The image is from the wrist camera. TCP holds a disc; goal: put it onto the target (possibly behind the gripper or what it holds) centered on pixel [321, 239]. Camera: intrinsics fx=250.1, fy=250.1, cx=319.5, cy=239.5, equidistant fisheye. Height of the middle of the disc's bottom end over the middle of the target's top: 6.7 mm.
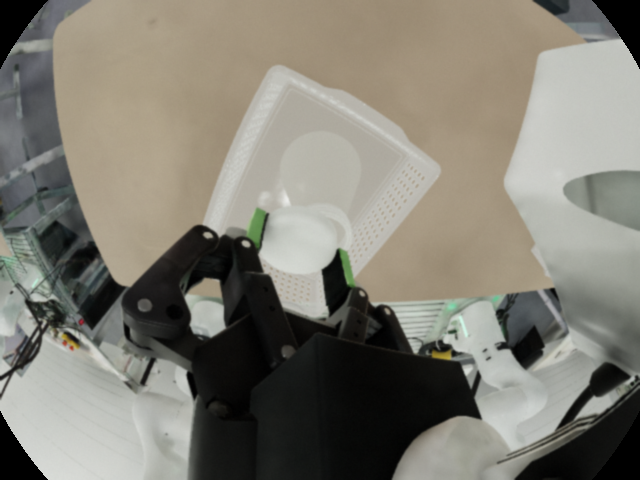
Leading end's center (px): x=298, y=235
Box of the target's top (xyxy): [290, 211, 352, 263]
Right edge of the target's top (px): x=352, y=241
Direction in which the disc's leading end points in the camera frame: [0.04, -0.70, 0.72]
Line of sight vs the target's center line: 34 degrees
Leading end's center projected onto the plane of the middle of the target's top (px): x=299, y=230
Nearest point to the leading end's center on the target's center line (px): x=321, y=244
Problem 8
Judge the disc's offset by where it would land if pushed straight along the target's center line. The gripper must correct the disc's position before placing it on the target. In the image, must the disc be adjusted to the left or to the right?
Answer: To the right
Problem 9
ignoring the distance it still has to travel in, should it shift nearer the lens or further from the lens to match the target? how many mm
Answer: further from the lens, 6.7 mm
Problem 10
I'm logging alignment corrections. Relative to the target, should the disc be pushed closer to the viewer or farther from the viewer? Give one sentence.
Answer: It should be pushed farther from the viewer.
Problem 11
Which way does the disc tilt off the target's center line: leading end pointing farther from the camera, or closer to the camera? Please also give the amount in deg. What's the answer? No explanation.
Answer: Closer, 10 degrees
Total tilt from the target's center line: 10 degrees
